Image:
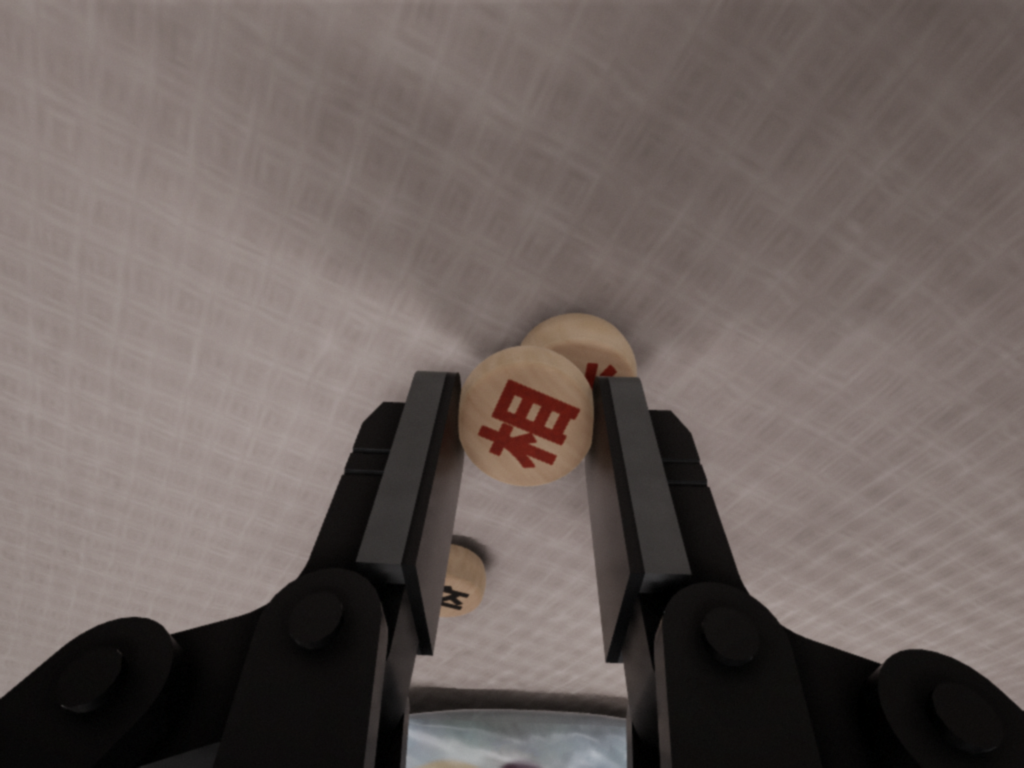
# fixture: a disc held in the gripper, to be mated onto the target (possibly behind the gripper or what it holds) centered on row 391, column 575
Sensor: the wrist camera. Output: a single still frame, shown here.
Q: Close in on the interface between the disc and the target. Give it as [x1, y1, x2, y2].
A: [300, 140, 720, 560]
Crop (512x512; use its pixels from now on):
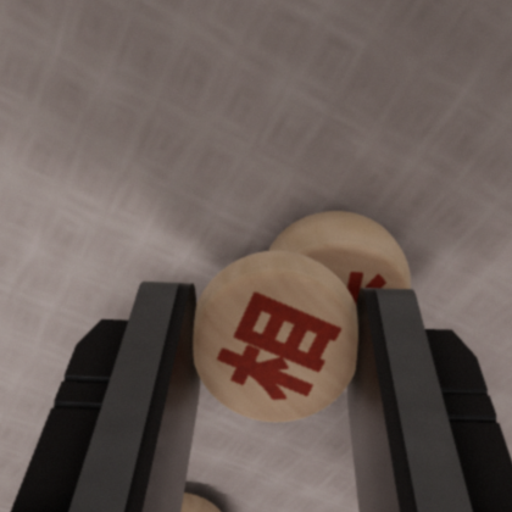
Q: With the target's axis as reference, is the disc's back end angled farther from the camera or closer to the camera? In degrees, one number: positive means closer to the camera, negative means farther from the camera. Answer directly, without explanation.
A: +18
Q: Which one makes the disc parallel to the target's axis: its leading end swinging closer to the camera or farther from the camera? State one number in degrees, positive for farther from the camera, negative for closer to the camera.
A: -18
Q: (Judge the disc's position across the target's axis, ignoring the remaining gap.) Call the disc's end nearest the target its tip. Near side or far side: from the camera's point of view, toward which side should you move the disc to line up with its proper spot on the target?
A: Far side
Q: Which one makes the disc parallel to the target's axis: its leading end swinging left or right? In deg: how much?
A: Right, 1°
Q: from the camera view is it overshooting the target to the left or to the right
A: to the left
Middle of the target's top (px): (336, 306)
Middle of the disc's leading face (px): (275, 322)
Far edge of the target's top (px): (337, 359)
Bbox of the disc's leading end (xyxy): [199, 247, 353, 390]
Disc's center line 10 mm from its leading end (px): (275, 349)
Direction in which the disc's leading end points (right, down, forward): [0.03, -0.34, 0.94]
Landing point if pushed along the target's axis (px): (276, 303)
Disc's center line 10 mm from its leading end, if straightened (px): (275, 368)
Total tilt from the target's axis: 18°
